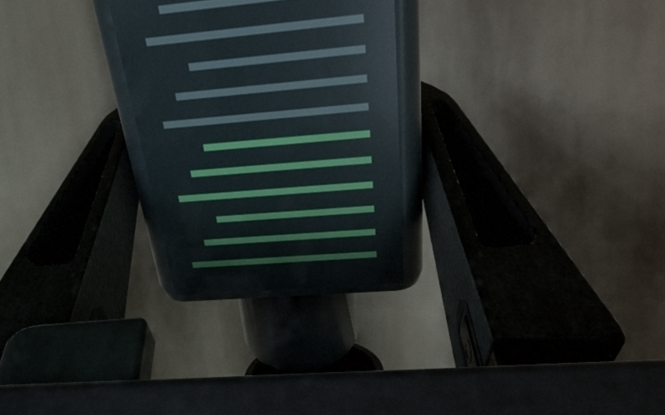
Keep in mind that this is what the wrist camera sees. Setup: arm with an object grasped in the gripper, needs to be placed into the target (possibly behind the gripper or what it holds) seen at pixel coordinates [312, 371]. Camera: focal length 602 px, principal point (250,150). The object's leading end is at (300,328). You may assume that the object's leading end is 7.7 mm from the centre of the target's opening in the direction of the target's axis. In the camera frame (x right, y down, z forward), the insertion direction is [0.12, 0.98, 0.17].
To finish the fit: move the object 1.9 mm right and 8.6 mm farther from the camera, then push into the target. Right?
Not yet. That move goes the wrong way. Swing the object's back end 15° farther from the camera, pivoting on its leading end. Shift the object 1.9 mm right and 8.6 mm closer to the camera. Then slide it straight in.
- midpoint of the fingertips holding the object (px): (277,118)
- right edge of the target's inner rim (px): (375,365)
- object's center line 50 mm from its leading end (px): (280,163)
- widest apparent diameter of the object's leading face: 114 px
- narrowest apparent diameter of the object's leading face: 78 px
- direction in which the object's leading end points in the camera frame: [0.13, 0.90, 0.42]
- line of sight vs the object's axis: 49°
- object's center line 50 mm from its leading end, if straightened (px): (280,147)
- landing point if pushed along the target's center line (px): (303,354)
